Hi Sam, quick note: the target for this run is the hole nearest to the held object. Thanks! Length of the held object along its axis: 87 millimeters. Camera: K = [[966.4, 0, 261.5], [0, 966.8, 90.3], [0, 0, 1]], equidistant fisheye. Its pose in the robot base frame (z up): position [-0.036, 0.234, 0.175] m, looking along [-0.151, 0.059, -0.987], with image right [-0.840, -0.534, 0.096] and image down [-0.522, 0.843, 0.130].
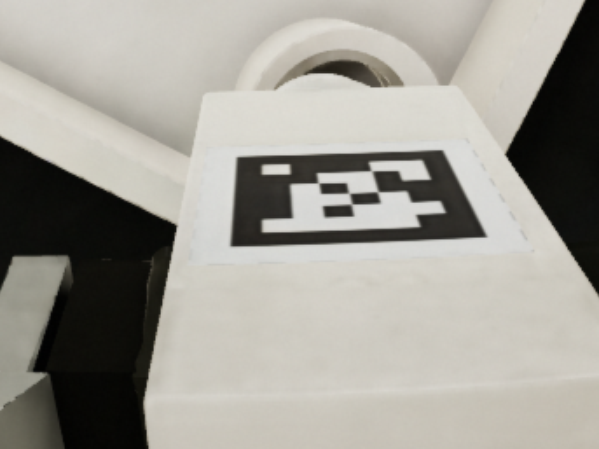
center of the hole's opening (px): [342, 126]
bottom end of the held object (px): [320, 137]
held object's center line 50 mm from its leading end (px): [350, 304]
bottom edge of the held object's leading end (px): [319, 200]
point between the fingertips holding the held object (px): [359, 318]
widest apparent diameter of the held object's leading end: 137 px
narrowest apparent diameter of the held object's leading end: 129 px
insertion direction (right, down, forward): [-0.10, -0.13, 0.99]
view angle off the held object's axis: 19°
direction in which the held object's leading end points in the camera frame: [0.00, -0.28, 0.96]
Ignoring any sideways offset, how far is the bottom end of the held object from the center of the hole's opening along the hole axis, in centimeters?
Hard to tell when looking along the axis: probably 0.10 to 1.60 cm. A look from the side would help.
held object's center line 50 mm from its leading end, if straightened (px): [401, 229]
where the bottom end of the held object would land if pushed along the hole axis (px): [313, 129]
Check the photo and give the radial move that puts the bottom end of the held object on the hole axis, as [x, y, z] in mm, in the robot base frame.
[-3.6, -2.7, 0.0]
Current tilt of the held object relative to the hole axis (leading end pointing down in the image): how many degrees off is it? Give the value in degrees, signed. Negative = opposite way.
-9
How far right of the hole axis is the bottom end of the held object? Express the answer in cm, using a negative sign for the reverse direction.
-0.44
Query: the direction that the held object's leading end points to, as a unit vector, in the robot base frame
[0.00, -0.18, -0.98]
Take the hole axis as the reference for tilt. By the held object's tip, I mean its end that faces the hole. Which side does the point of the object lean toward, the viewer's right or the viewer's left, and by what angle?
The viewer's right, 5°
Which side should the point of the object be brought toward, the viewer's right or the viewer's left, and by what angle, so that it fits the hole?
The viewer's left, 5°
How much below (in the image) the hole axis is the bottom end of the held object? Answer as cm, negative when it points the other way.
0.04
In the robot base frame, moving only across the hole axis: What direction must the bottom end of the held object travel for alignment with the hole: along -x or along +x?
-x
